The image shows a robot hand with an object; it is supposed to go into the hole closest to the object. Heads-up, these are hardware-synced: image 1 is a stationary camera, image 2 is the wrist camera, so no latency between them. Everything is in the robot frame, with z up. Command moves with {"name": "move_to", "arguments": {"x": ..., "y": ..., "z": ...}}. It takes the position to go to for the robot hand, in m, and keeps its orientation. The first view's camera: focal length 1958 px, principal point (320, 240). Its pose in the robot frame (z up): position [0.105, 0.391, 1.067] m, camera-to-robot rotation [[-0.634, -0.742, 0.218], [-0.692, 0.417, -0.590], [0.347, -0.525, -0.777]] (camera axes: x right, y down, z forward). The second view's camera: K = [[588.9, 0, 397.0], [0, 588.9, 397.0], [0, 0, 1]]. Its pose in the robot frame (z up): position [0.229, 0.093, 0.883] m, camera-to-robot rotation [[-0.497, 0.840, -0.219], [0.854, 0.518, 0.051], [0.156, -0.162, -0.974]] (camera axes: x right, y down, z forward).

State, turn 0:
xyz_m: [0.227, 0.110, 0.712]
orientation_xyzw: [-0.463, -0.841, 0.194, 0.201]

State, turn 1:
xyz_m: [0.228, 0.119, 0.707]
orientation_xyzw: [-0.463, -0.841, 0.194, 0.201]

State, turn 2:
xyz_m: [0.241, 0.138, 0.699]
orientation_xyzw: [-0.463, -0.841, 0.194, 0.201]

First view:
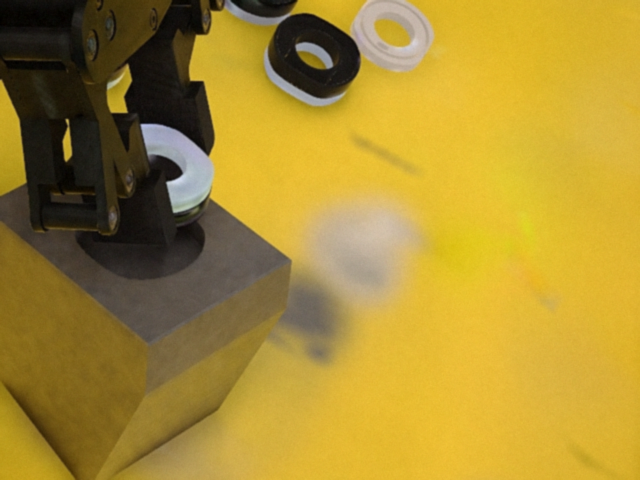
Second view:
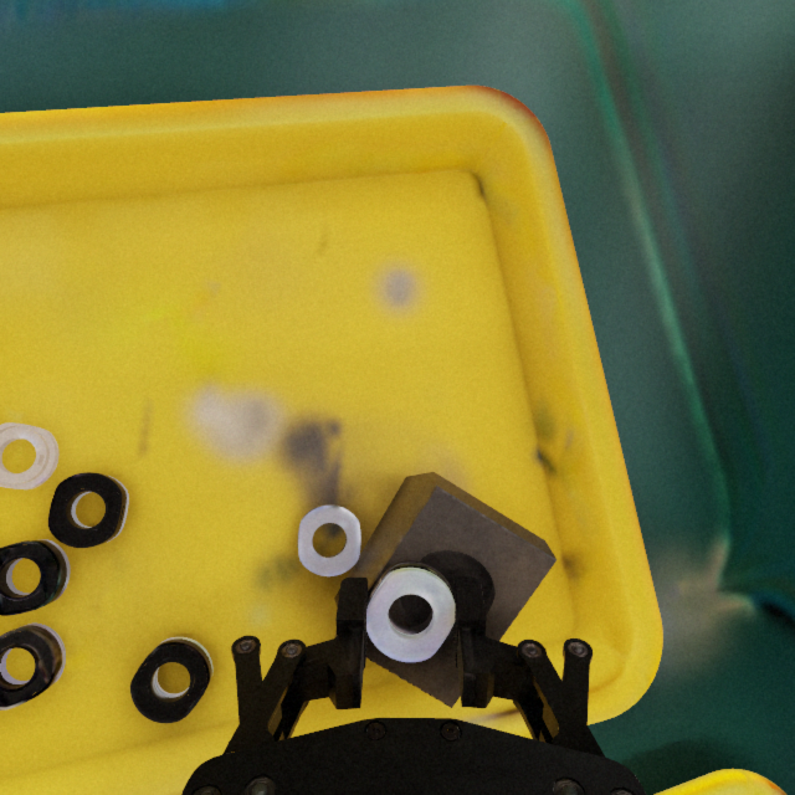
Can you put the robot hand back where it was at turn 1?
{"name": "move_to", "arguments": {"x": 0.228, "y": 0.119, "z": 0.707}}
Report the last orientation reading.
[-0.463, -0.841, 0.194, 0.201]
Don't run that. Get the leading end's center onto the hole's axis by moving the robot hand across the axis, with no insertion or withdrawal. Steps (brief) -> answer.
Now at [0.241, 0.138, 0.699]
Move by [-0.006, 0.009, 0.002]
x: 0.241 - 0.006 = 0.235
y: 0.138 + 0.009 = 0.147
z: 0.699 + 0.002 = 0.701
Answer: {"name": "move_to", "arguments": {"x": 0.235, "y": 0.147, "z": 0.701}}
